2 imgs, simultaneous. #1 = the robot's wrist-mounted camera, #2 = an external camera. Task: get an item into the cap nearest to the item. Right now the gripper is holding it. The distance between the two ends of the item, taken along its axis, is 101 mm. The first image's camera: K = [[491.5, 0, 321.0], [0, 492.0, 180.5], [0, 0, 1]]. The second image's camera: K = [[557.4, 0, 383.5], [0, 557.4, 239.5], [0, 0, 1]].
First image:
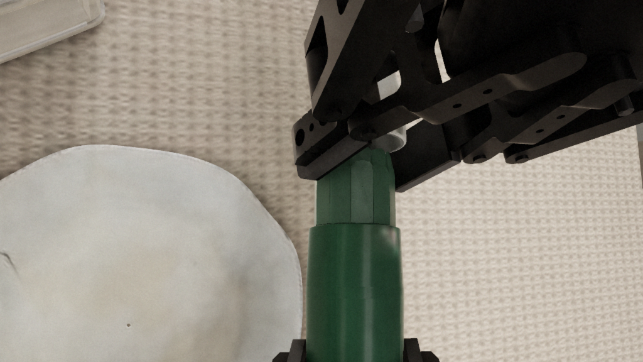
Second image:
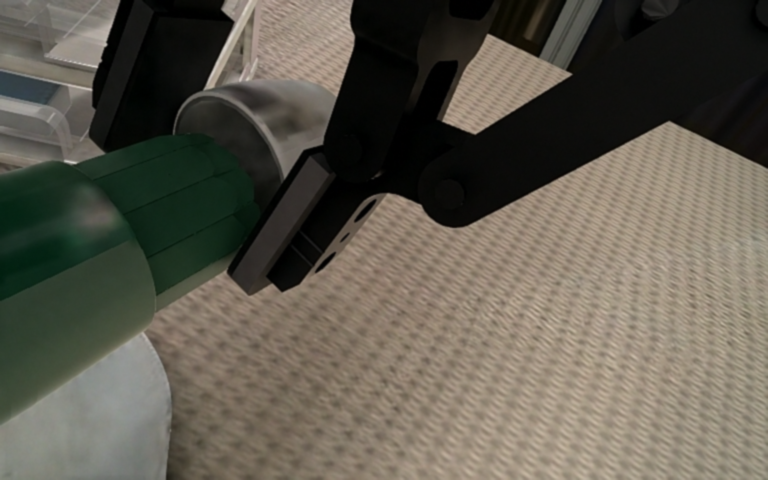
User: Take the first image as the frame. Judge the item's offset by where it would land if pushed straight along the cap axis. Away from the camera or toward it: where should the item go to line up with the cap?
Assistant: Toward it
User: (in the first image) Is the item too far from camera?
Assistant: Yes
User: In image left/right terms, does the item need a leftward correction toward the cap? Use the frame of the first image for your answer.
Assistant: No
